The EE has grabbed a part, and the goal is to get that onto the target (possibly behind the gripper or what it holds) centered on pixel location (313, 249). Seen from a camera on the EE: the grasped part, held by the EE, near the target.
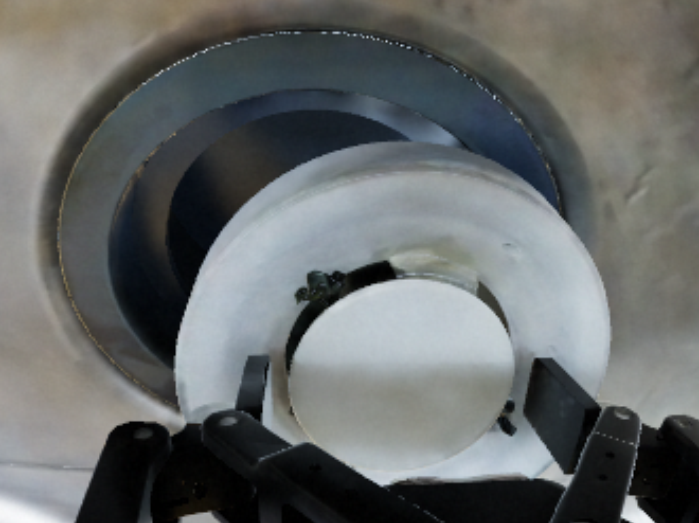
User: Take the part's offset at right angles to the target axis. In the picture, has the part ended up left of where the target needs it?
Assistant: No
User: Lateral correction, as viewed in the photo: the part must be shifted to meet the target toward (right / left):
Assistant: Left
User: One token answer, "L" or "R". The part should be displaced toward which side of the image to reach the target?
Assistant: L
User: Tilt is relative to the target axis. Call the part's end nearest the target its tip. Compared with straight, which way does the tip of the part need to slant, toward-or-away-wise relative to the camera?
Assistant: Toward the camera
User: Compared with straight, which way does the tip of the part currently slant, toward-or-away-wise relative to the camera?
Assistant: Away from the camera
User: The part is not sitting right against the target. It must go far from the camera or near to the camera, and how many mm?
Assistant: Near to the camera, by 11.4 mm.
